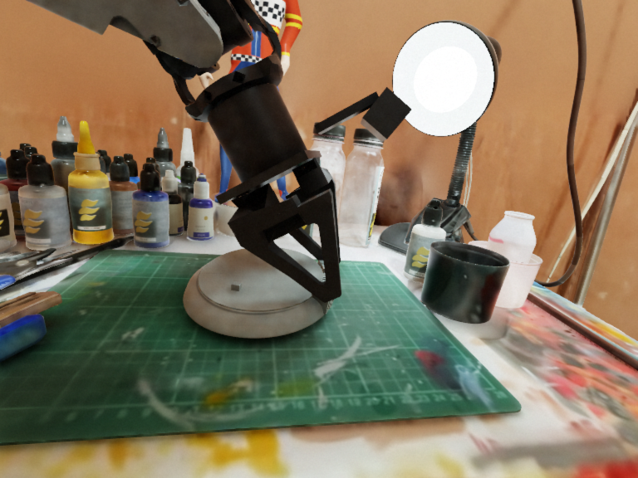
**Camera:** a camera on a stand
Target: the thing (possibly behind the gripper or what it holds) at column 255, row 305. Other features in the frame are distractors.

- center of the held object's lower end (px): (264, 286)
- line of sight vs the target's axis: 61 deg
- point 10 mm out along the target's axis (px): (255, 294)
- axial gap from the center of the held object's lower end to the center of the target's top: 4.1 mm
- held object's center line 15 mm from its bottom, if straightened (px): (265, 270)
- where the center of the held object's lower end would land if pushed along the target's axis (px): (264, 290)
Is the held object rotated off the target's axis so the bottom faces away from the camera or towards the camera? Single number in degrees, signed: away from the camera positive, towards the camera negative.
-1
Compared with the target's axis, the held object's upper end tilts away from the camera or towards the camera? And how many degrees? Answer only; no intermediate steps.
away, 1 deg
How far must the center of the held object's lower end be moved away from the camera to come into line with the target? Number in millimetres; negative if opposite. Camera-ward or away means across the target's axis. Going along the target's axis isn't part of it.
-26.7
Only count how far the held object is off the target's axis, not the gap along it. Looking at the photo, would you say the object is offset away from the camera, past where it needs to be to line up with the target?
Yes
